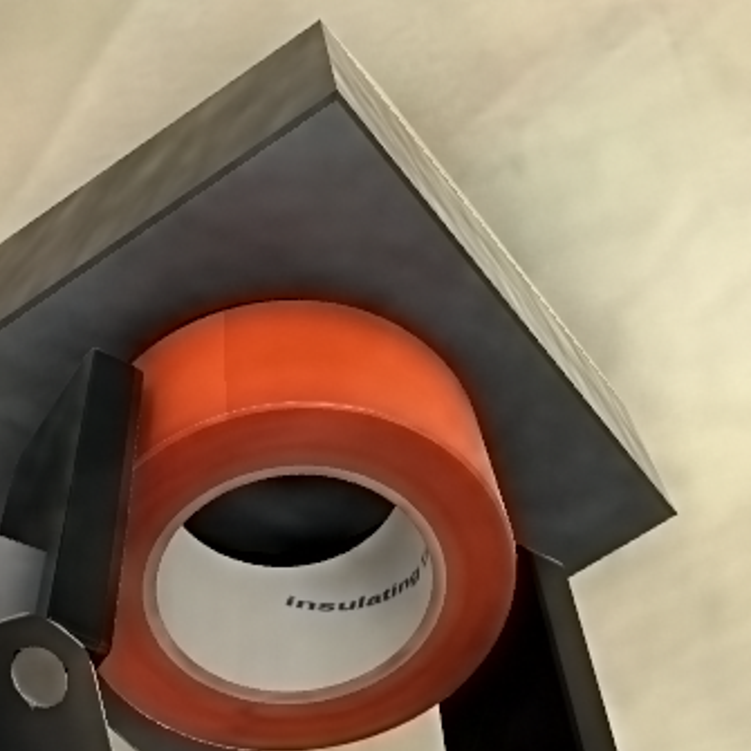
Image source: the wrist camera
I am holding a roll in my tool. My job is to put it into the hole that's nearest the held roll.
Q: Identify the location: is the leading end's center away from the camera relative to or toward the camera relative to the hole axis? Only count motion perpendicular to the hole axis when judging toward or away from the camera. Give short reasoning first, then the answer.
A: Leading end at [284, 469], hole at [279, 468]
Gap along the axis ≈ 3.9 mm
Pushed straight in, it lands at [282, 447]
Its miss has a component of 20.4 px toward the camera
Scale that way ≈ 5.95 px/mm
Offset = 20.4 / 5.95 = 3.4 mm
Answer: toward
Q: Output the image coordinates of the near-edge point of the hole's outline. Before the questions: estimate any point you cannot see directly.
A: [265, 299]
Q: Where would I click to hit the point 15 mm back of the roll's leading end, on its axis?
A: [293, 559]
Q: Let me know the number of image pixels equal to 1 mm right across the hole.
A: 7.4
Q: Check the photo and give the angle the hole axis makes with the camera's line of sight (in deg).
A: 42°
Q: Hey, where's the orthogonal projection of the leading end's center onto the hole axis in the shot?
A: [280, 490]
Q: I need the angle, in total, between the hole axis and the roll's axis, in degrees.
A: 1°
